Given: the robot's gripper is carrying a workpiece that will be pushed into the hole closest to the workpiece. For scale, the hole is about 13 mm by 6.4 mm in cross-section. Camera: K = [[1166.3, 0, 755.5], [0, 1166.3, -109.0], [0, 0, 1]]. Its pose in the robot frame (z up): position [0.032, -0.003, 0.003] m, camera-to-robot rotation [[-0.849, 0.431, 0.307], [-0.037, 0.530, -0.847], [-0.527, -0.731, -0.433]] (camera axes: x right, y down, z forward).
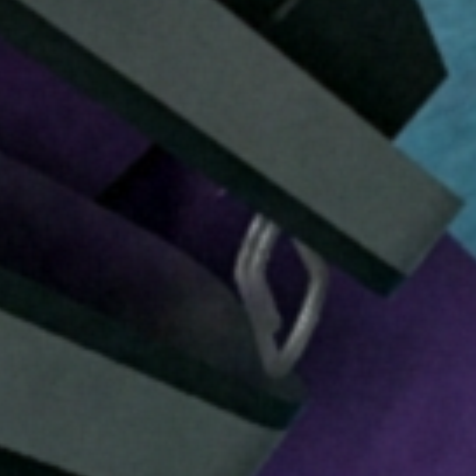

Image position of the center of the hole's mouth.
(165, 191)
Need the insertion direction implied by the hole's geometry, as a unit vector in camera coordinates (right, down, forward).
[-0.58, -0.06, 0.81]
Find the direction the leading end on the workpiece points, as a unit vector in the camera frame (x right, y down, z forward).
[-0.46, 0.05, 0.88]
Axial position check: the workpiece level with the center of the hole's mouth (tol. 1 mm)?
Yes
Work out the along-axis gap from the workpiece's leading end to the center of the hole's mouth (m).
0.0009 m
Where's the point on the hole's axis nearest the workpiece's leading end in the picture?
(167, 194)
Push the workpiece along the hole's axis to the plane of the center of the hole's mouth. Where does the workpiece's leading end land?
(257, 215)
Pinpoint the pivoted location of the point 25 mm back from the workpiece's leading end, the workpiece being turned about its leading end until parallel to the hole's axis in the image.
(361, 341)
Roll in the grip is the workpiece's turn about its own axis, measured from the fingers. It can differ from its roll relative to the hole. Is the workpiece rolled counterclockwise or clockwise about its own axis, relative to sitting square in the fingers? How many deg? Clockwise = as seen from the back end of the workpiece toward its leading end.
Counterclockwise, 15°
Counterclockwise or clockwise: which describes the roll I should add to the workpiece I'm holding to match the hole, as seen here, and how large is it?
Clockwise, 20°.
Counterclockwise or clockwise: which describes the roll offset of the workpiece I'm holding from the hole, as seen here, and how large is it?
Counterclockwise, 20°.
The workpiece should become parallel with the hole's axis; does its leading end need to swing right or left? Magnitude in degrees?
Left, 8°
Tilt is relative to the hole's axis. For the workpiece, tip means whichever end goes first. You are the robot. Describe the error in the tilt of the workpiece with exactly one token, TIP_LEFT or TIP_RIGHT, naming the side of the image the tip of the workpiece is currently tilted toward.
TIP_RIGHT
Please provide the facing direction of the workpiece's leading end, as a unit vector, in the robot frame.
[0.69, -0.71, -0.17]
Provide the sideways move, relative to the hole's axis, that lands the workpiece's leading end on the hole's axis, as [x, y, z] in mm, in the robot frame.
[1.9, 2.0, 6.5]
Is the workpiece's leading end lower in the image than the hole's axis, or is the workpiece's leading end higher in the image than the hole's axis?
Lower
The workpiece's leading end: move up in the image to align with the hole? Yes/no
Yes
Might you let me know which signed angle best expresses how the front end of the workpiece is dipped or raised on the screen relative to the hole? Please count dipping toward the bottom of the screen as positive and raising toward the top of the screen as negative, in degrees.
+6°
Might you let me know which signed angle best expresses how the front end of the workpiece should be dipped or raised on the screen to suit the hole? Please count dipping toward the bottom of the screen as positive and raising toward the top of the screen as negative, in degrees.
-6°
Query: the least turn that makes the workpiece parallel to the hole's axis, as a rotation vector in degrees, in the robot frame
[-7, -7, 2]
